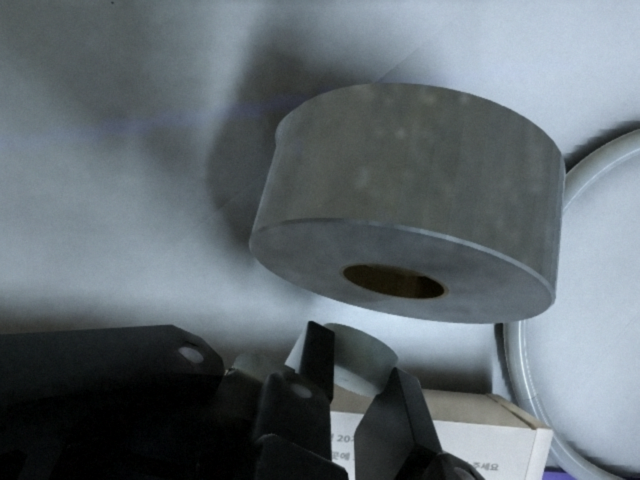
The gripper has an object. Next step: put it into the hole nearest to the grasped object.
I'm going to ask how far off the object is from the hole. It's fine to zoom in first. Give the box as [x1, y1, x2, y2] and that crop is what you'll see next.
[260, 230, 490, 460]
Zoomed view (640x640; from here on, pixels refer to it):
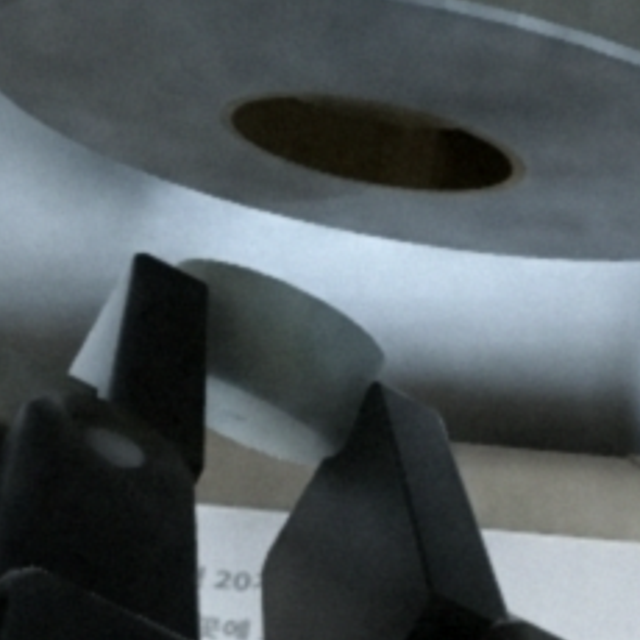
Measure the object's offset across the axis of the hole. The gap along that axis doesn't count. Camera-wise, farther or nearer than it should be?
Farther
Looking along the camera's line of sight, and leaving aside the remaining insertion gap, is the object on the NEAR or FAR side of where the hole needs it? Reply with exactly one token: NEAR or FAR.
FAR
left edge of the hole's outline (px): (230, 119)
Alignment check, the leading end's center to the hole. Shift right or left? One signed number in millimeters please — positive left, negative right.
-5.2
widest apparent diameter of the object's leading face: 233 px
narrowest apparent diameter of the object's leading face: 67 px
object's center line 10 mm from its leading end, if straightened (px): (255, 424)
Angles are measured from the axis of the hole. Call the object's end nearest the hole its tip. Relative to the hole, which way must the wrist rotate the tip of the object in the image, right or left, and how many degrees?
Left, 11 degrees
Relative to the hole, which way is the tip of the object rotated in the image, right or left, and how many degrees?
Right, 11 degrees
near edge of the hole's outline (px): (380, 105)
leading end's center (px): (277, 317)
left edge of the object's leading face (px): (172, 272)
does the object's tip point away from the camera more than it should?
yes
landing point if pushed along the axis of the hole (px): (305, 178)
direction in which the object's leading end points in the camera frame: [0.42, -0.80, 0.43]
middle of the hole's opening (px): (369, 146)
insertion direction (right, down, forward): [0.22, -0.92, 0.32]
